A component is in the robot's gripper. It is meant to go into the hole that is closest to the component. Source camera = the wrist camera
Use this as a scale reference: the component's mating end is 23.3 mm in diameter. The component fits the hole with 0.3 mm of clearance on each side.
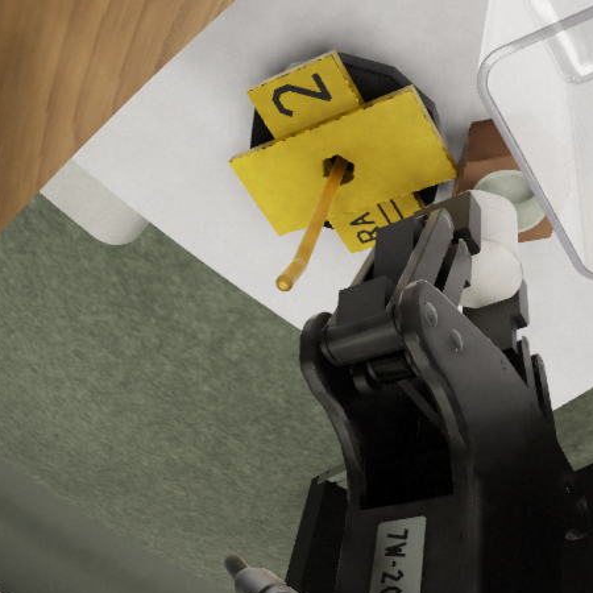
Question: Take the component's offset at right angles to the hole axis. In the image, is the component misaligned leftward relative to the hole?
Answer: Yes

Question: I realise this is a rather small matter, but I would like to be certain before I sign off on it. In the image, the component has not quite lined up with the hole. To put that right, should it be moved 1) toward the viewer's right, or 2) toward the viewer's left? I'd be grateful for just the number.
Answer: 1

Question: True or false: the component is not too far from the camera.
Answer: True

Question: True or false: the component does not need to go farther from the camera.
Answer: False

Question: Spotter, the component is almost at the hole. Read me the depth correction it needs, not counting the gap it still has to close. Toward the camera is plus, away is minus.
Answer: -4 mm
